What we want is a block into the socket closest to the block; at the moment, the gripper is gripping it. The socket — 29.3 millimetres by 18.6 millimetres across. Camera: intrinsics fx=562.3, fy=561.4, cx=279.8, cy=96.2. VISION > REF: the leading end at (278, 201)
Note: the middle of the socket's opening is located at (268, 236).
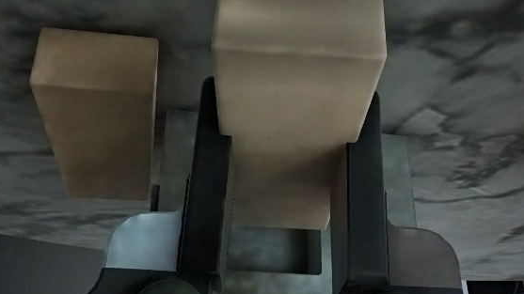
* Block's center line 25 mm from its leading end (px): (283, 160)
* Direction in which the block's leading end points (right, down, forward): [-0.05, 0.53, 0.85]
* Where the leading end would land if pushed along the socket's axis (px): (272, 209)
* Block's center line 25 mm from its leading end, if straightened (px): (303, 167)
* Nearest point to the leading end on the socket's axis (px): (273, 229)
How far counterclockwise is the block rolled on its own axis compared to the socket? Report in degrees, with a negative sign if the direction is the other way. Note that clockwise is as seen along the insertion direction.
-2
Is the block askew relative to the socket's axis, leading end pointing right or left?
Right
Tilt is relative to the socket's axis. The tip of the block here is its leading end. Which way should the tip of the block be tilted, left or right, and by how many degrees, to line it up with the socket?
Left, 10 degrees
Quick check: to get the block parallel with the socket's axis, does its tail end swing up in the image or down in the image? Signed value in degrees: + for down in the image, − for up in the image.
3
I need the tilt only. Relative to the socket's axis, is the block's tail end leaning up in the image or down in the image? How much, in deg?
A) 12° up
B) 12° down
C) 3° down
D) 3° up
D
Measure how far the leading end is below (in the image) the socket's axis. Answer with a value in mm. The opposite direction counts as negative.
-7.3
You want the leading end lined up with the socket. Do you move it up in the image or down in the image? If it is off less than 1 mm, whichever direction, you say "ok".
Down
